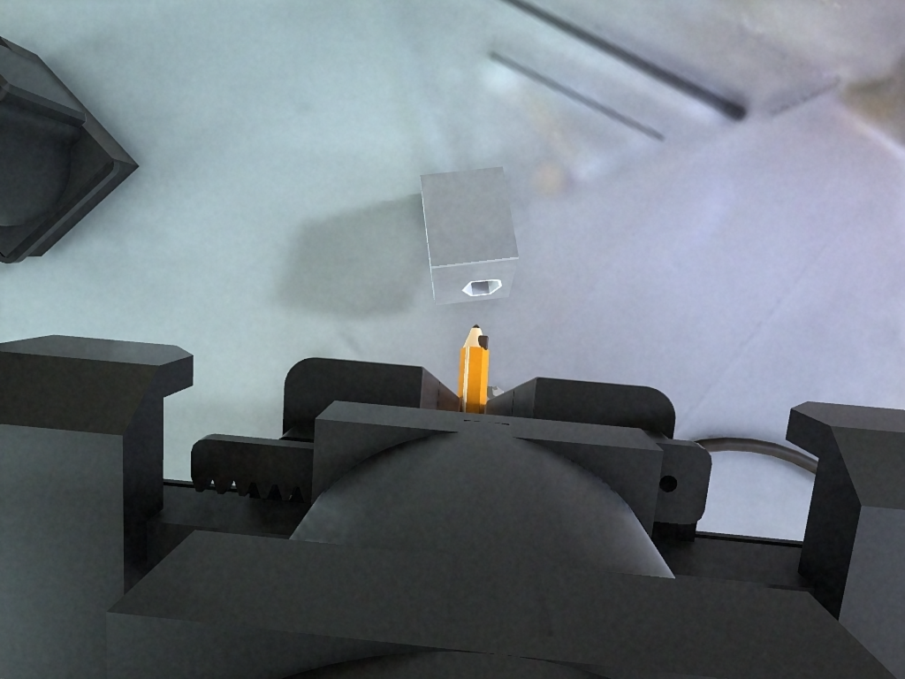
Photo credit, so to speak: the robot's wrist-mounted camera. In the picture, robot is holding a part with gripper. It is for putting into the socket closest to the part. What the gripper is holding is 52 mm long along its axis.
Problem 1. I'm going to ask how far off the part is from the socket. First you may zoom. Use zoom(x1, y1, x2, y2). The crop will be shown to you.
zoom(360, 260, 570, 470)
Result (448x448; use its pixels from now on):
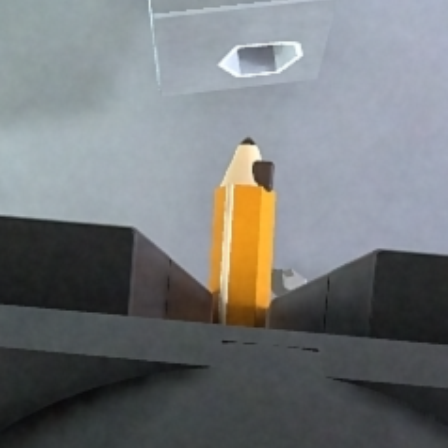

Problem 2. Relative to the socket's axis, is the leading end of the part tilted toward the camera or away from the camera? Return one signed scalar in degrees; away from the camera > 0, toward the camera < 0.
-4

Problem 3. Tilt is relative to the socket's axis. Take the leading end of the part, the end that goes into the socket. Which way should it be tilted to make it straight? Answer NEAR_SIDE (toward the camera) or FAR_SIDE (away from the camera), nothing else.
FAR_SIDE

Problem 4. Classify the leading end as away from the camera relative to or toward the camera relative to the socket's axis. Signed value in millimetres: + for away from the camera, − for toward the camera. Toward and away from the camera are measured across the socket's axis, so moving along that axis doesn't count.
-5.0

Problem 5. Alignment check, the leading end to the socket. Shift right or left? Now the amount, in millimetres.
Right, 3.9 mm

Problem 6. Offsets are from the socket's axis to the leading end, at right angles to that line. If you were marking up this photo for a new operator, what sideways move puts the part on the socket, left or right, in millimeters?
Right, 3.9 mm

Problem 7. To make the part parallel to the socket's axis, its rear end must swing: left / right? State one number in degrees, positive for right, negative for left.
+11

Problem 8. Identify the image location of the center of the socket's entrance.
(260, 59)

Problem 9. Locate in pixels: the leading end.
(248, 132)

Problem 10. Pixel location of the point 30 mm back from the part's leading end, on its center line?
(238, 310)

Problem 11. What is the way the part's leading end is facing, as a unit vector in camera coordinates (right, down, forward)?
[0.07, -0.97, 0.22]

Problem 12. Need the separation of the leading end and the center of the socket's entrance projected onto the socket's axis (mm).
15.0 mm

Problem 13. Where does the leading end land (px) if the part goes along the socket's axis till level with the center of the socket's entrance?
(237, 51)

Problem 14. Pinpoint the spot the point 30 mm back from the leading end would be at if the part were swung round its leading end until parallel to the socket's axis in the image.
(273, 307)
